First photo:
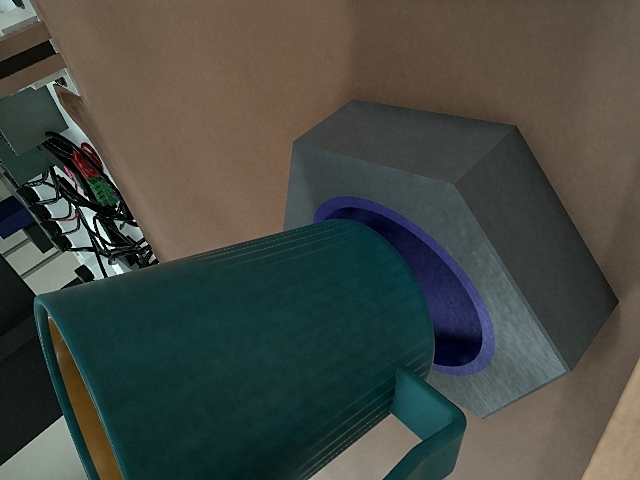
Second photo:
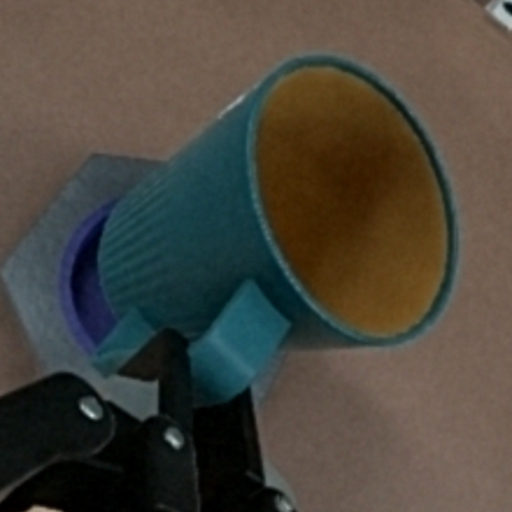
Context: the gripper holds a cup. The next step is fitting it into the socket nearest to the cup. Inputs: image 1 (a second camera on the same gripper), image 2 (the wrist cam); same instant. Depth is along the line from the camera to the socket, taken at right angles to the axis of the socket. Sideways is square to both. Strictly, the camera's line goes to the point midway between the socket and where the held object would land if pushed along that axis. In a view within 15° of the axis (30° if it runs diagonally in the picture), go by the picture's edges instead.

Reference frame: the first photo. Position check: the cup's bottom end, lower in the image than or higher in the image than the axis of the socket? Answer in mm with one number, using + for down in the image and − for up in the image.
-3
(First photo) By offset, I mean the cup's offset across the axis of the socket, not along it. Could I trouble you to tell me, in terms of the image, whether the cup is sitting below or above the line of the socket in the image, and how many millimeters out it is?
Above, 3 mm
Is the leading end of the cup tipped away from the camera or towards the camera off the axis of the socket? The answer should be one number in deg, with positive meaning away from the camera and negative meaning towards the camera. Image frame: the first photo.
12.9
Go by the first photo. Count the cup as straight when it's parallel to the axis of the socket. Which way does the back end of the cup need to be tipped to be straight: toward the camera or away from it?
The back end needs to be tipped away from the camera.
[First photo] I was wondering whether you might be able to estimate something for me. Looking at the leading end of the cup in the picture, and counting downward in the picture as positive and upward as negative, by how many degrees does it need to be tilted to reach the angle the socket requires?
-14.6°
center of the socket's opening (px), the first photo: [393, 290]
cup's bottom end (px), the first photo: [362, 308]
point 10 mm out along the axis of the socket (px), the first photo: [376, 307]
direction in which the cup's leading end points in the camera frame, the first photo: [0.77, -0.28, 0.56]
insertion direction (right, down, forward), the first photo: [0.68, -0.58, 0.44]
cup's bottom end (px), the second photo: [179, 269]
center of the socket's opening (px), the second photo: [164, 285]
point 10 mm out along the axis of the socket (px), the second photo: [170, 276]
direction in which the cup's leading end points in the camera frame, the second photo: [-0.53, 0.16, 0.83]
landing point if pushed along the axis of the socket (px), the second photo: [171, 282]
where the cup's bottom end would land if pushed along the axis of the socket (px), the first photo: [386, 284]
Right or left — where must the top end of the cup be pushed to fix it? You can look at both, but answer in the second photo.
It must be pushed to the left.
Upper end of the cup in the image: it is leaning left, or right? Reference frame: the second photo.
right
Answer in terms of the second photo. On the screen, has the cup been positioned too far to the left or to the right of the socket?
It has been positioned too far to the right.
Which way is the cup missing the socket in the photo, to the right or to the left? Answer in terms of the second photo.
It's missing it to the right.
